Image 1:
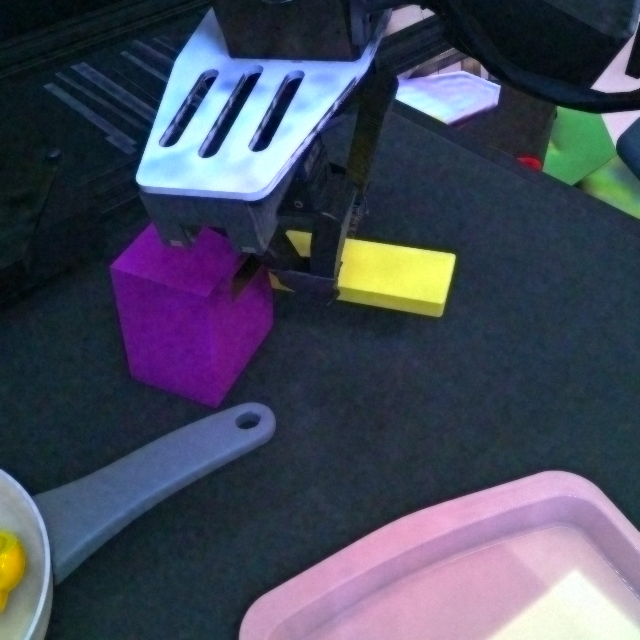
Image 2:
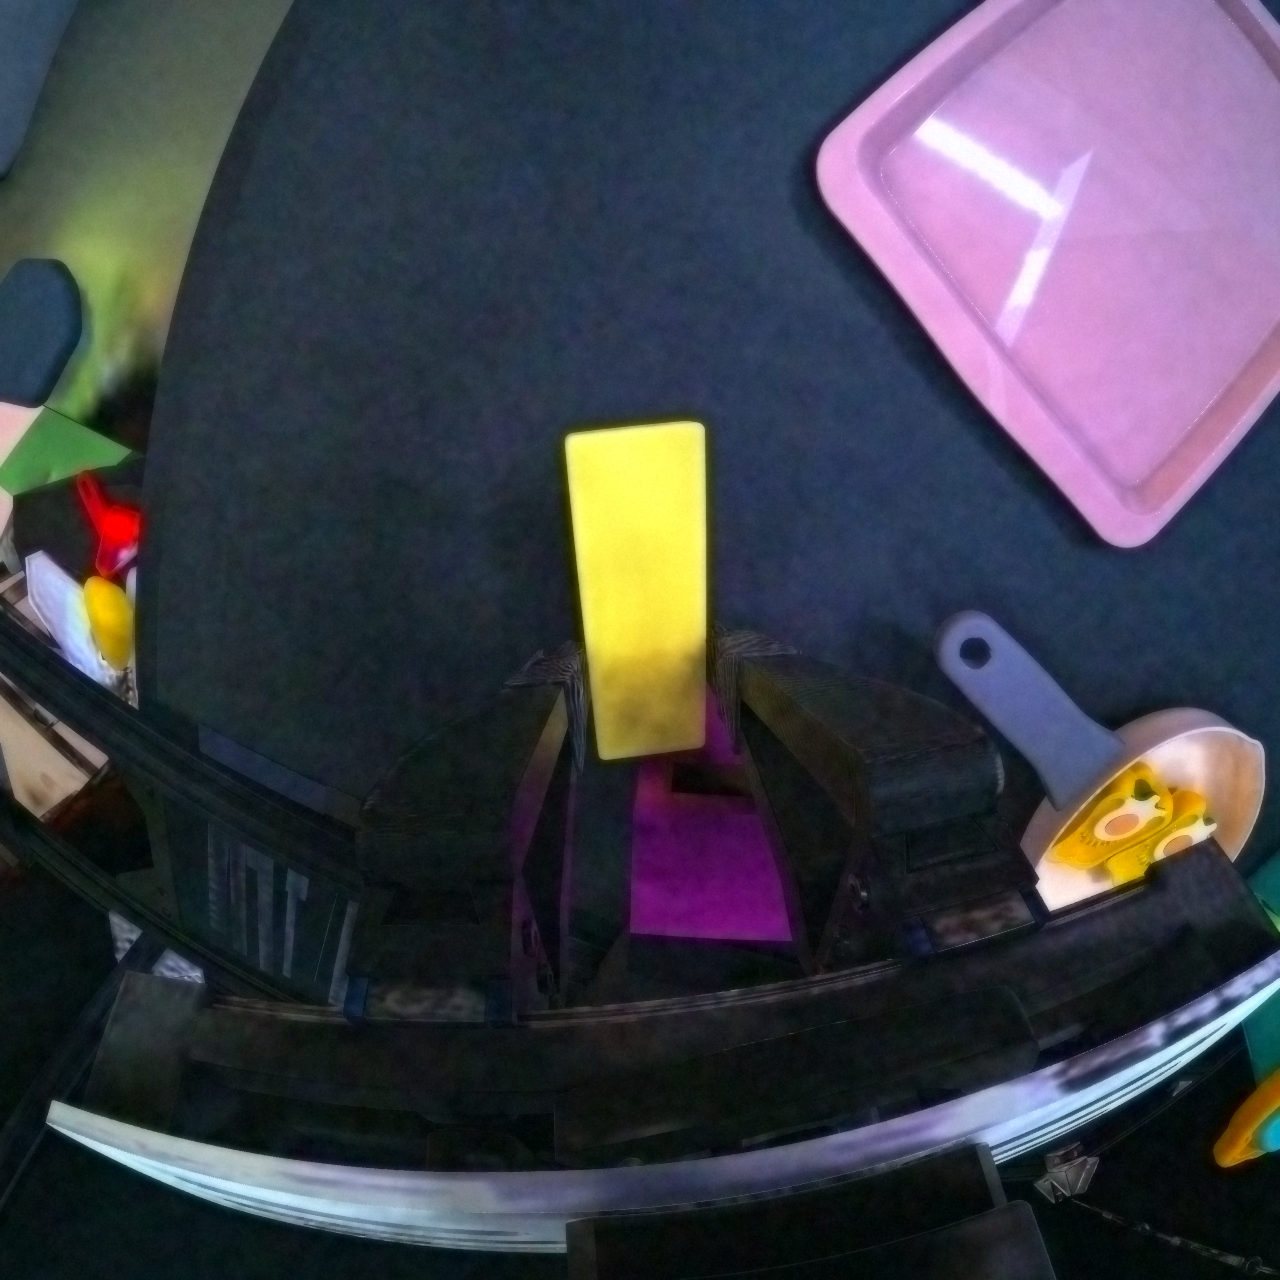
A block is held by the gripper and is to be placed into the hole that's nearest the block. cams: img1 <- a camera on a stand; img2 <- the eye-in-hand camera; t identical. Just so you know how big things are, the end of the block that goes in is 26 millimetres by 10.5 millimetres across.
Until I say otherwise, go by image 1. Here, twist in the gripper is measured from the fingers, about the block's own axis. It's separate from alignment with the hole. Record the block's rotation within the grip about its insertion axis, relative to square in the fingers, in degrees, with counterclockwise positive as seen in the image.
+3°
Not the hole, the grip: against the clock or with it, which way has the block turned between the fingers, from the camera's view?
against
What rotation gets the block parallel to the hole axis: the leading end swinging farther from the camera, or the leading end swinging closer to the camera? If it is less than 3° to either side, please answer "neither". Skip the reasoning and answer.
neither
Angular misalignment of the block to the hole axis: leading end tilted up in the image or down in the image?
Down
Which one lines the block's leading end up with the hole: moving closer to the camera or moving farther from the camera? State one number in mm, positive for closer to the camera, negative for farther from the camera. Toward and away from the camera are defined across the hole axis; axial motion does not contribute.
20
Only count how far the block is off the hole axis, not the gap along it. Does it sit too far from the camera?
Yes.
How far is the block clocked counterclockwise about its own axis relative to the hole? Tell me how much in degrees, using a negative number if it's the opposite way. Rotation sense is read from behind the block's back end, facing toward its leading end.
12
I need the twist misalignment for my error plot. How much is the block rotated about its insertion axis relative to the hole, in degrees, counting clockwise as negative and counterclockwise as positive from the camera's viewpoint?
12°
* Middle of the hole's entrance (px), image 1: (248, 269)
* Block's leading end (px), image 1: (278, 258)
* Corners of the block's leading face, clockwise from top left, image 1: (285, 229), (289, 244), (270, 288), (266, 273)
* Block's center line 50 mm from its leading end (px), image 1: (388, 276)
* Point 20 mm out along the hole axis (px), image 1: (292, 282)
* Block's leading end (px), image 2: (649, 743)
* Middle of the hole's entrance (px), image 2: (730, 780)
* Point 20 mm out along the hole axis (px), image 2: (738, 707)
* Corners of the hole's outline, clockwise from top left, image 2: (673, 762), (785, 768), (790, 798), (670, 792)
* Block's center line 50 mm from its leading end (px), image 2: (638, 551)
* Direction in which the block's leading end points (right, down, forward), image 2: [0.06, 0.88, 0.48]
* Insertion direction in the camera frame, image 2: [-0.03, 0.91, 0.40]
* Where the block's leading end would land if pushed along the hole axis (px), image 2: (649, 757)
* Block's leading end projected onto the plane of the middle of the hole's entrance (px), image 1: (269, 255)
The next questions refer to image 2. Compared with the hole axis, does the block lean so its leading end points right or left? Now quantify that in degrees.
Right, 4°
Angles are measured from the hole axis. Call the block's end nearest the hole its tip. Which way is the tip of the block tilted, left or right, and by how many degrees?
Right, 4 degrees
